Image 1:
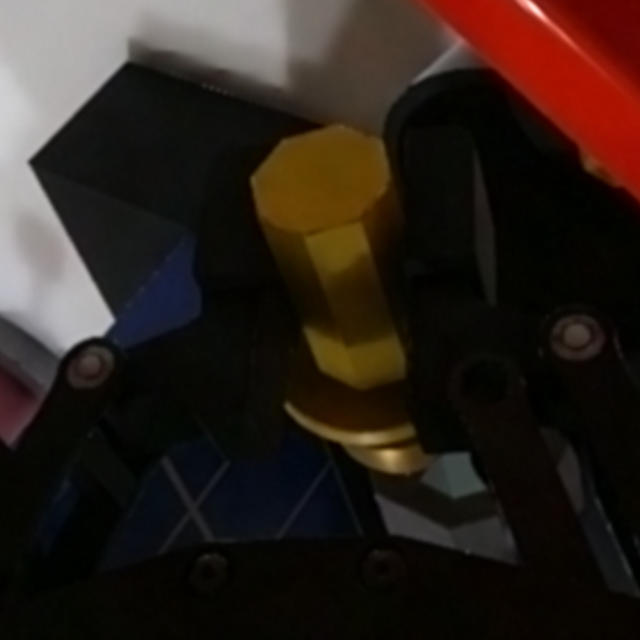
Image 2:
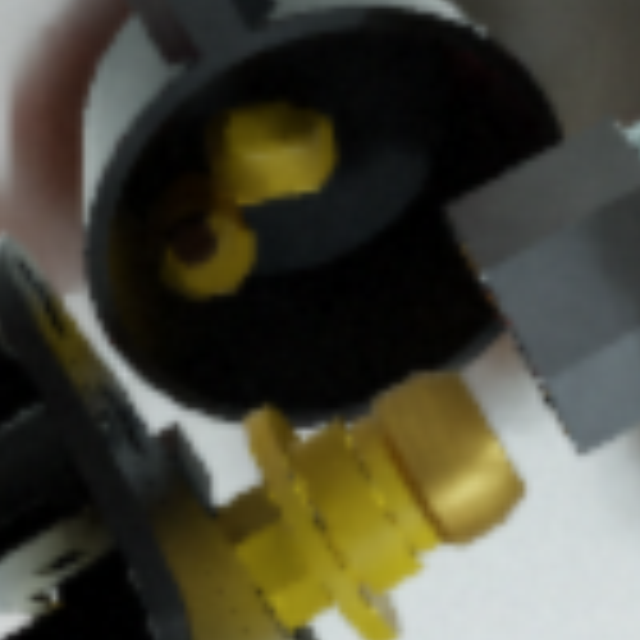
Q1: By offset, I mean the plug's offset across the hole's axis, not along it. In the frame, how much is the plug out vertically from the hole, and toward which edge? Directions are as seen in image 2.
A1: 7.7 mm, toward the bottom edge
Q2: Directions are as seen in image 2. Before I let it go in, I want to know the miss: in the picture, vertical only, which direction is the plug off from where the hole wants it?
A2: Down
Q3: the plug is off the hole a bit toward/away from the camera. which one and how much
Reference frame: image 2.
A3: toward, 1.2 mm
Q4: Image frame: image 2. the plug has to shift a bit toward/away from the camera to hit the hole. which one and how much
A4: away, 1.2 mm
